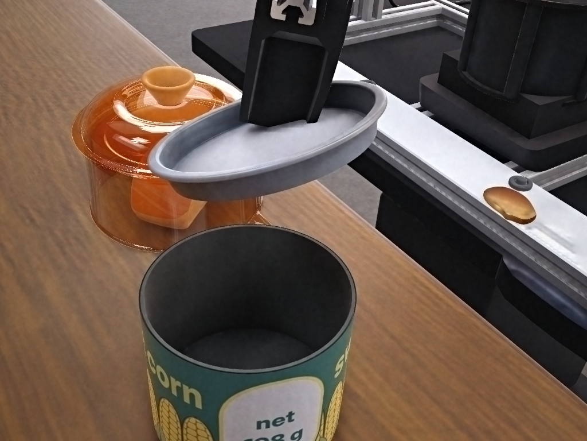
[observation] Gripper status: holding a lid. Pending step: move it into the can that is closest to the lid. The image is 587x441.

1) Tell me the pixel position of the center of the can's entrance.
[249, 289]

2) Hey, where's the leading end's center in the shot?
[273, 151]

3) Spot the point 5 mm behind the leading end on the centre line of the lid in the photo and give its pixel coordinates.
[268, 135]

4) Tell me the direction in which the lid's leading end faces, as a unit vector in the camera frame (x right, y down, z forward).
[0.25, 0.87, 0.43]

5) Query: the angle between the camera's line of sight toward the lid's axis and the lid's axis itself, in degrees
71

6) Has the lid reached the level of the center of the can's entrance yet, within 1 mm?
No

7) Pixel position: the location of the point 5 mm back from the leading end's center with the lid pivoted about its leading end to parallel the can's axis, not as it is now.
[273, 135]

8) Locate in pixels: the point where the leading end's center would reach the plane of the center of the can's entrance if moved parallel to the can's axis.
[268, 263]

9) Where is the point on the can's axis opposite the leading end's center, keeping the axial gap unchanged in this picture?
[251, 175]

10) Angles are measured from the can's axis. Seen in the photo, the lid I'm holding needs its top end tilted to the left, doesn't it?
No

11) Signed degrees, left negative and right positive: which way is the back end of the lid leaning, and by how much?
-17°

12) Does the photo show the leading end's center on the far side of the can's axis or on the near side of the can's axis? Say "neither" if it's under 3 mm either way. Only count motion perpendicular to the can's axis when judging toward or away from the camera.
Far side

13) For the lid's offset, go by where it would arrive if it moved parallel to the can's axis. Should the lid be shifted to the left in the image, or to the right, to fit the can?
It should be shifted to the left.

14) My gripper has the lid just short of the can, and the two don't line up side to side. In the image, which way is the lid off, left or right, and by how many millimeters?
Right, 5.8 mm

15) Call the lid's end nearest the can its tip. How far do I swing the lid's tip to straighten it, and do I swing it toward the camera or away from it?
11°, away from the camera

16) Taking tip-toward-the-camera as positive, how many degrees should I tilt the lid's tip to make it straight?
-11 degrees
